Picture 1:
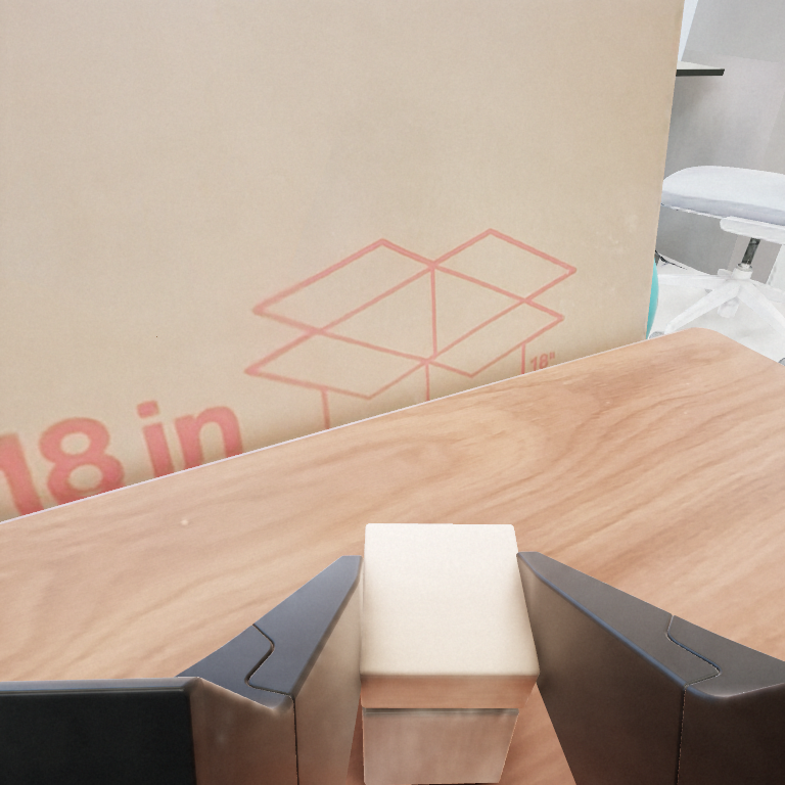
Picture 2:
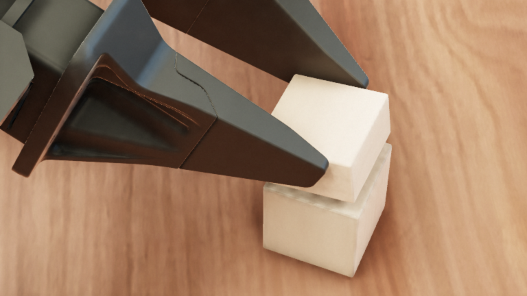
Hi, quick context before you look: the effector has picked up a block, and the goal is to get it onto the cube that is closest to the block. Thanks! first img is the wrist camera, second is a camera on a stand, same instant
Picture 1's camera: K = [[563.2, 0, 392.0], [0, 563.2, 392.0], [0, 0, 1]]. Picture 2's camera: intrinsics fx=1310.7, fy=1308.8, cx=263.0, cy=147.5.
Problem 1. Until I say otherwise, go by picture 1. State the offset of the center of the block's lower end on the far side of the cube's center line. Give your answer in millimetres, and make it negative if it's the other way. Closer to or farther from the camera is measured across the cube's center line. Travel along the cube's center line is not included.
0
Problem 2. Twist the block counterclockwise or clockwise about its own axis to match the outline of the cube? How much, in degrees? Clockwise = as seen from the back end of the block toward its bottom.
Counterclockwise, 1°
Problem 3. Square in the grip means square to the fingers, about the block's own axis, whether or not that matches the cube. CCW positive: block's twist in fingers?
-2°
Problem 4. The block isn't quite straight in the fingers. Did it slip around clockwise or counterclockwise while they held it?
It slipped around clockwise, 2 degrees.
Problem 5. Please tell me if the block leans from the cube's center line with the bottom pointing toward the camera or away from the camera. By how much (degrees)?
Away, 8°
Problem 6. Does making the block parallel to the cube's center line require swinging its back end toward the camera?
No
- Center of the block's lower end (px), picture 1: (439, 630)
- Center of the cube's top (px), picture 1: (435, 639)
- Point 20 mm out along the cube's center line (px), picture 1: (444, 576)
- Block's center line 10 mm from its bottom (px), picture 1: (442, 605)
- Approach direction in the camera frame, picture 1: [-0.04, 0.82, 0.57]
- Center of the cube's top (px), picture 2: (327, 164)
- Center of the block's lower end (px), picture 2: (325, 156)
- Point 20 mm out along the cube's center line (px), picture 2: (329, 119)
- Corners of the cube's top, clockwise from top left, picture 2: (298, 114), (393, 143), (358, 218), (260, 186)
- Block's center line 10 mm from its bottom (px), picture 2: (323, 131)
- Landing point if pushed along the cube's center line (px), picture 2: (325, 165)
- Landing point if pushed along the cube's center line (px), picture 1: (437, 642)
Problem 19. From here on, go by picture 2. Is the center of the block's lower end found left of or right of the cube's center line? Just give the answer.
Left
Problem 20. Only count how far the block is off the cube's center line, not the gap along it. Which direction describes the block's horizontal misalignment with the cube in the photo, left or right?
Left
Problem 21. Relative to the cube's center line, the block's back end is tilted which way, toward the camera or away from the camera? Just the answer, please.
Away
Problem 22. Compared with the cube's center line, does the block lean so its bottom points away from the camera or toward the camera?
Toward
